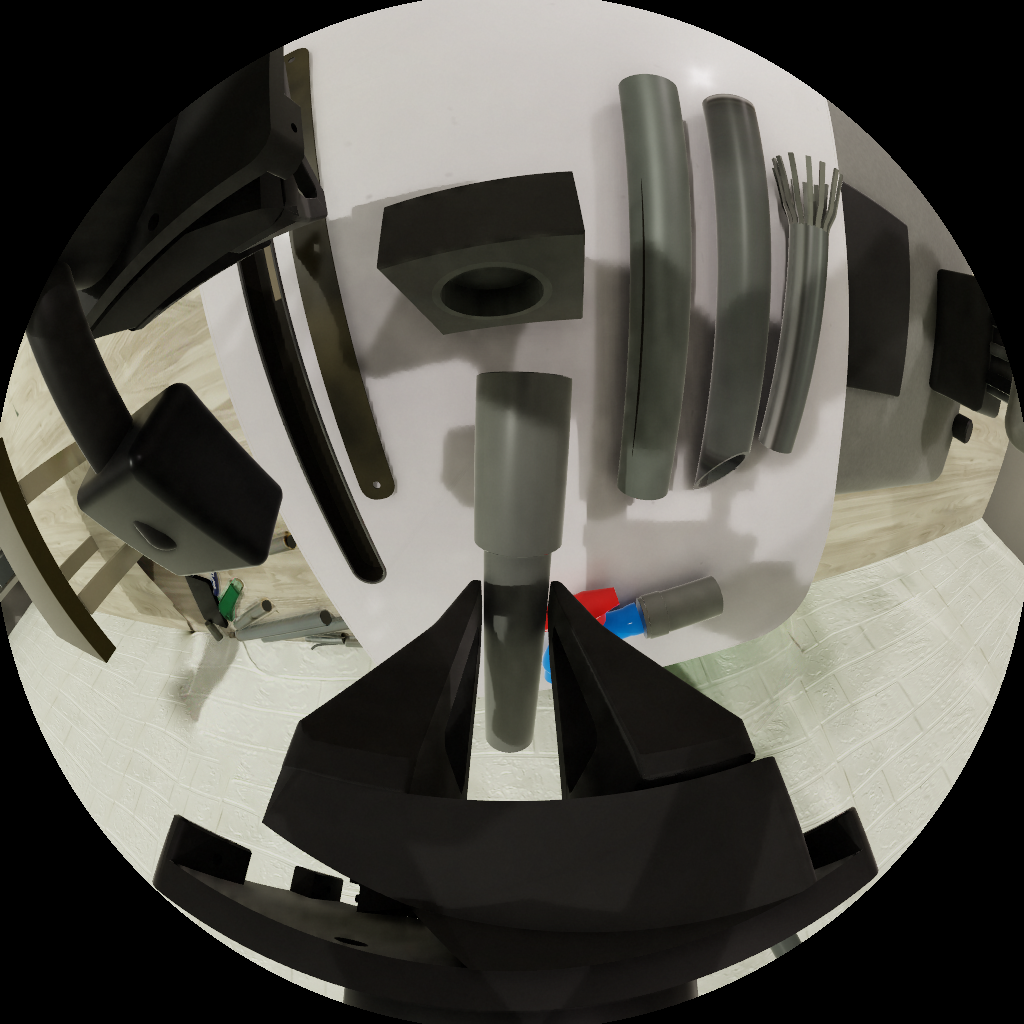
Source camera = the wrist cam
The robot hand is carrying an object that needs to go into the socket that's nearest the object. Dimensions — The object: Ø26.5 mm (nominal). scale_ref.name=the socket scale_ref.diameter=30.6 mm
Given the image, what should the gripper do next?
Swing the object's back end 5° right and 12° towards the camera, pivoting on its leading end. Shift the object 7.8 mm left. Then slide it straight in.

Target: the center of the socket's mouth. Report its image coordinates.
x=492, y=294

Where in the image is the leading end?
x=524, y=376

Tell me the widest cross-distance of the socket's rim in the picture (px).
103

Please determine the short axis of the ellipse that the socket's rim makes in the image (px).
49

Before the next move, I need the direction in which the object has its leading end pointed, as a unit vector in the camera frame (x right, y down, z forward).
[0.03, -0.96, -0.28]

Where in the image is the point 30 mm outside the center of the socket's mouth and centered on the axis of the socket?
x=496, y=387

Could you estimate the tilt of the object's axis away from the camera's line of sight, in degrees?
85

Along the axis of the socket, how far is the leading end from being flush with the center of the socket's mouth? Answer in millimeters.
27.3 mm

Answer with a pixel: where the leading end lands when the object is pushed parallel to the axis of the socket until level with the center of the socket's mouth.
x=518, y=292
